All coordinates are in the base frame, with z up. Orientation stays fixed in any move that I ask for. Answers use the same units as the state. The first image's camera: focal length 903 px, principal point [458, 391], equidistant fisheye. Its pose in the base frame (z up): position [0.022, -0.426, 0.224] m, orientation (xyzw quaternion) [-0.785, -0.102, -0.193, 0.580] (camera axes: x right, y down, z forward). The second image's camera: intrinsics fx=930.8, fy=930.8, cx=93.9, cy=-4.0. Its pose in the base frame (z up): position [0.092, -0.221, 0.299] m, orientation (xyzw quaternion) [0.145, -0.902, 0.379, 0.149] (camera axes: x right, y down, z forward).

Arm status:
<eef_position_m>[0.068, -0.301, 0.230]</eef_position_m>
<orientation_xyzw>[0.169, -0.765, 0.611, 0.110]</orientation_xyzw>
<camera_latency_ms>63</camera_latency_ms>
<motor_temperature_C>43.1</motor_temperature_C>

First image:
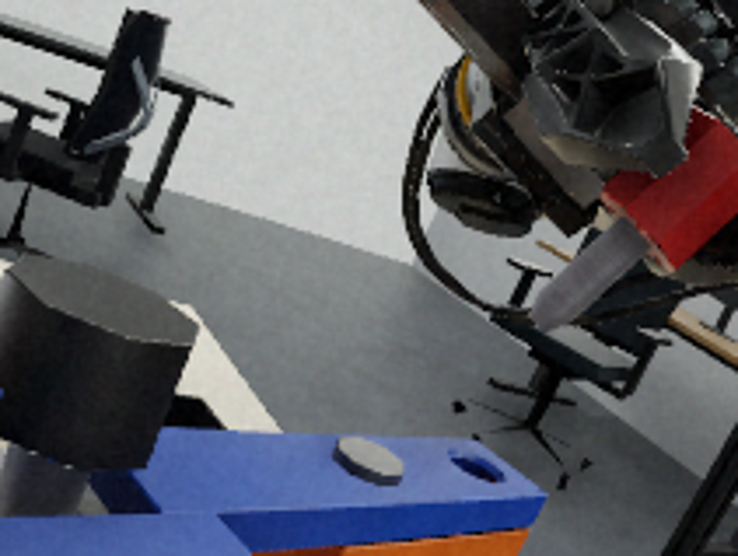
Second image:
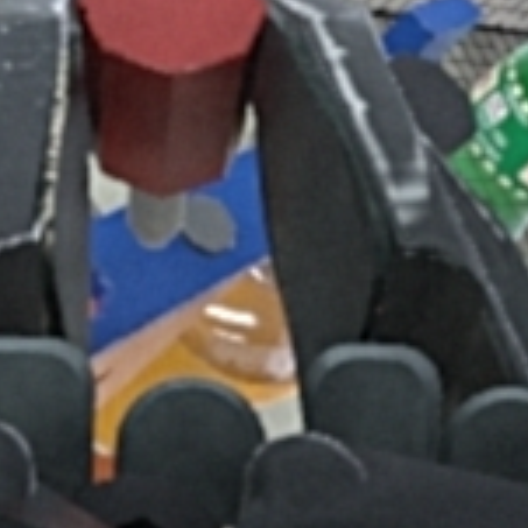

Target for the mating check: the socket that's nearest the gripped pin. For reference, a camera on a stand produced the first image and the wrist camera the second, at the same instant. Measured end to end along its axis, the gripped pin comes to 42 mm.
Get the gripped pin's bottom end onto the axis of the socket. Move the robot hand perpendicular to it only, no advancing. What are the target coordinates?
[0.069, -0.305, 0.230]
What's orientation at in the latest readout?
[0.169, -0.765, 0.611, 0.110]
